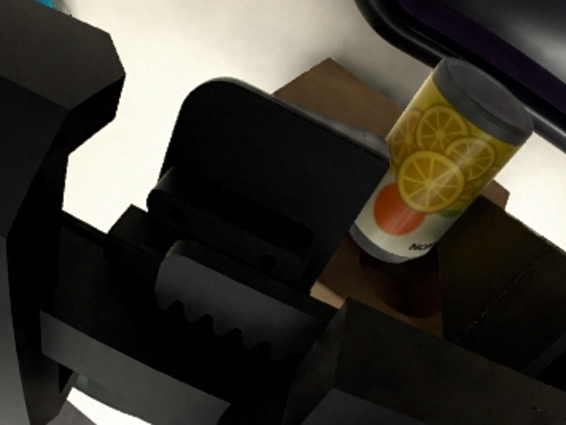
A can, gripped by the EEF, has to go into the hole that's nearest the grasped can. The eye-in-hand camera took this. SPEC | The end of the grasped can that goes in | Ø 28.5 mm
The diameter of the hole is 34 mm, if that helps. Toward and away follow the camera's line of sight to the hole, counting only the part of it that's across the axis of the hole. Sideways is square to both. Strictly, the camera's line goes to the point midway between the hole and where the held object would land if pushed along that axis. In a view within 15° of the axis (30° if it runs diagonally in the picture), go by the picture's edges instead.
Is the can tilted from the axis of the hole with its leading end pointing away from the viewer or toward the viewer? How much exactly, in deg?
Toward, 5 degrees
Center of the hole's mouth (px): (408, 268)
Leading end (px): (381, 231)
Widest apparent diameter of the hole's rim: 109 px
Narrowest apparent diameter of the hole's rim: 76 px
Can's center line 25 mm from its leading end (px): (427, 172)
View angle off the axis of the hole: 46 degrees
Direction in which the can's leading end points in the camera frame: [-0.50, 0.59, 0.63]
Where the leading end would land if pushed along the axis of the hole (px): (369, 244)
